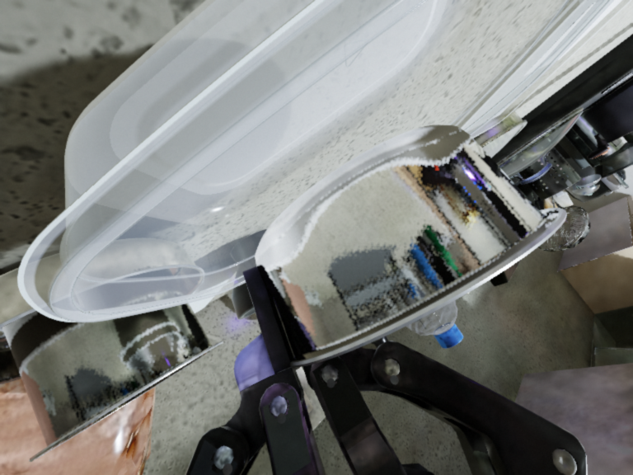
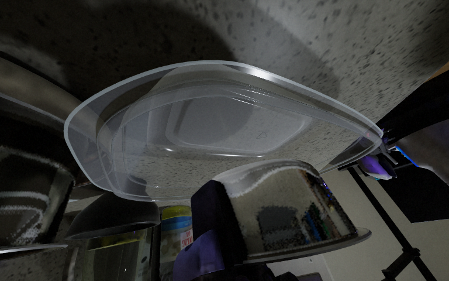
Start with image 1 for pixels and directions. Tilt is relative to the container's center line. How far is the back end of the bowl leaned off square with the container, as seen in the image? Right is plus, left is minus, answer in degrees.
-2°
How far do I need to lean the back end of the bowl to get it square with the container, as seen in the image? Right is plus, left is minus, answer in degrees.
2°
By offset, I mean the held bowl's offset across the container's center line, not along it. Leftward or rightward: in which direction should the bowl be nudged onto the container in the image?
Rightward
